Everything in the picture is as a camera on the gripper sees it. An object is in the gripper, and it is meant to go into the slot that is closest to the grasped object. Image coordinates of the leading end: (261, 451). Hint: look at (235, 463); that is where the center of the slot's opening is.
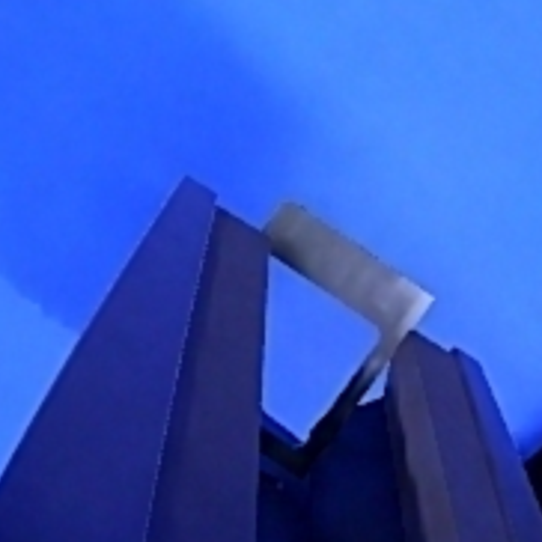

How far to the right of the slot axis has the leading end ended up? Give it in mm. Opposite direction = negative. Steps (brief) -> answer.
Leading end at (261, 451), slot at (235, 463)
Gap along the axis ≈ 2.3 mm
Pushed straight in, it lands at (252, 464)
Its miss has a component of 14.8 px right
Scale that way ≈ 7.69 px/mm
Offset = 14.8 / 7.69 = 1.9 mm
So: 1.9
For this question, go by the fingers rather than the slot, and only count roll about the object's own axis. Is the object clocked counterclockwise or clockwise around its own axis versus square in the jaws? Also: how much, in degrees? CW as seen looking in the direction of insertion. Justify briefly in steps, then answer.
Across its leading end, its midline runs from (220, 423) to (302, 478)
Square in the fingers, that would run from (218, 429) to (301, 471)
So it's rolled about 19° clockwise
So: clockwise, 19°
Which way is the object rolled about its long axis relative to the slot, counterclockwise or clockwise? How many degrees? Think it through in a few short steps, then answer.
Across its leading end, its midline runs from (220, 423) to (302, 478)
Matched to the slot, that would run from (218, 429) to (302, 471)
So it's rolled about 18° clockwise
So: clockwise, 18°
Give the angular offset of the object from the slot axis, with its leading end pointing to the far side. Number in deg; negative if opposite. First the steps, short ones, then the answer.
Leading end at (261, 451)
20 mm back along its center line: (348, 326)
If it were straight, that would be at (348, 328)
The difference has a component of 1.7 px to the far side
At about 1.66 px/mm, that's 1.7 / 1.66 = 1.0 mm
Its rear end leans asin(1.0 / 20) = 3° that way, so its leading end points to the near side
So: -3
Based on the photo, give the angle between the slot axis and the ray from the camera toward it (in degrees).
64°
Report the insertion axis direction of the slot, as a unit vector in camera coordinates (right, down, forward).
[-0.55, 0.78, 0.29]
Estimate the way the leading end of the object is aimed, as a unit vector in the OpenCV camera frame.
[-0.56, 0.80, 0.24]
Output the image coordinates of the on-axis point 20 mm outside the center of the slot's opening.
(321, 338)
